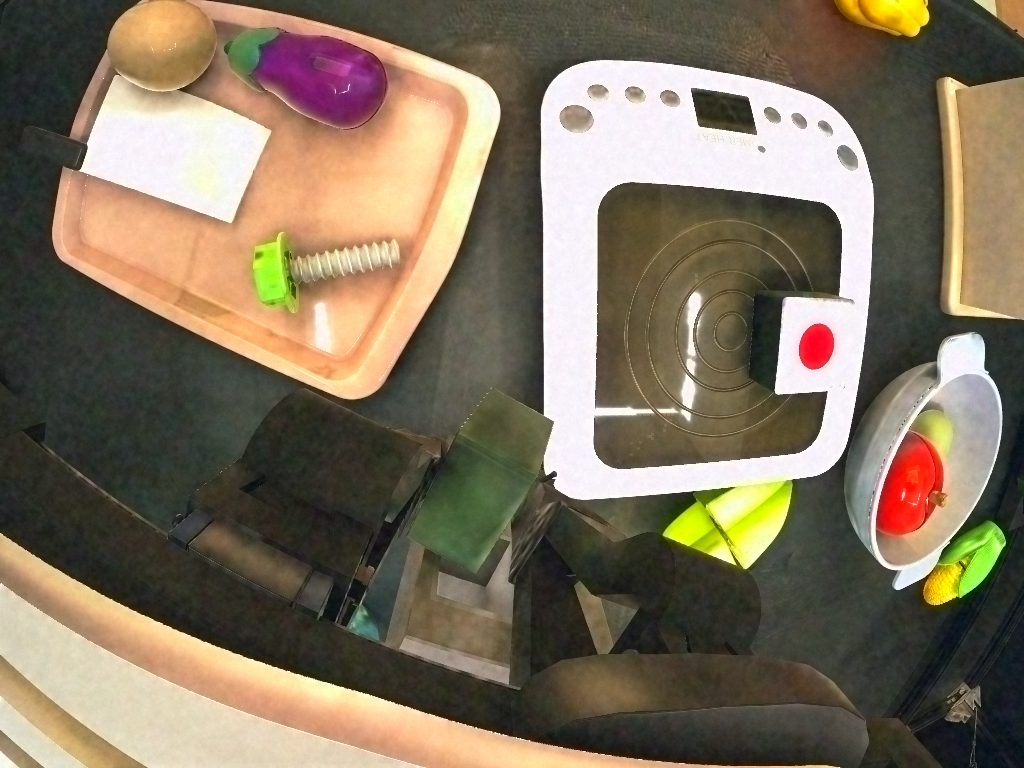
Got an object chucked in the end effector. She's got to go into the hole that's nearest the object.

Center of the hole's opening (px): (478, 565)
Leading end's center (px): (458, 522)
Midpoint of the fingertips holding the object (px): (481, 474)
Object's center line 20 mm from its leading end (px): (485, 473)
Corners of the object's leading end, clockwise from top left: (446, 477), (502, 507), (474, 576), (404, 539)
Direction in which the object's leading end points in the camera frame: [-0.44, 0.83, 0.35]
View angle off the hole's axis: 55°
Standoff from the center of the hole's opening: 8.4 mm
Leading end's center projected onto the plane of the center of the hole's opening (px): (448, 542)
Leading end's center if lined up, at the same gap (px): (488, 545)
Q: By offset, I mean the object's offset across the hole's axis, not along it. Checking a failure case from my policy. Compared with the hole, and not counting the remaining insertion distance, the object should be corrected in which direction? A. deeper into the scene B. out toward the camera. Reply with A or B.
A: B
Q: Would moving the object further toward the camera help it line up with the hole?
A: Yes
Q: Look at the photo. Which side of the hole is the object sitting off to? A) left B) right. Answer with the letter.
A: A
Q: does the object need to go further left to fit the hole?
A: no
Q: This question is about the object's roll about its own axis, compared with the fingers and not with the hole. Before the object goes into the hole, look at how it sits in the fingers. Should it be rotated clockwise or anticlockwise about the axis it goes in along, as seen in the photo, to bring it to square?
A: It should be rotated anticlockwise.
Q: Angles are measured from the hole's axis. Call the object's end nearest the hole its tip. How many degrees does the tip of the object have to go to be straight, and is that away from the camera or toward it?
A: 6°, toward the camera
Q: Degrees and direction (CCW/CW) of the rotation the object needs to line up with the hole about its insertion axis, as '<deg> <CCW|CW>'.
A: 11 CCW
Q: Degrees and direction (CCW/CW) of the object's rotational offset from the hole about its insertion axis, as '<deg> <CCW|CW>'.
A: 11 CW
